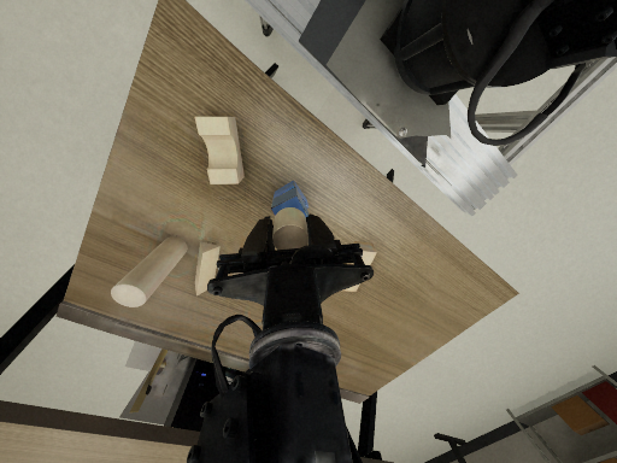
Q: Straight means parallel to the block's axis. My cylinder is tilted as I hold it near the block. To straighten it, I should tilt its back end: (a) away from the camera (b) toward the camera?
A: b
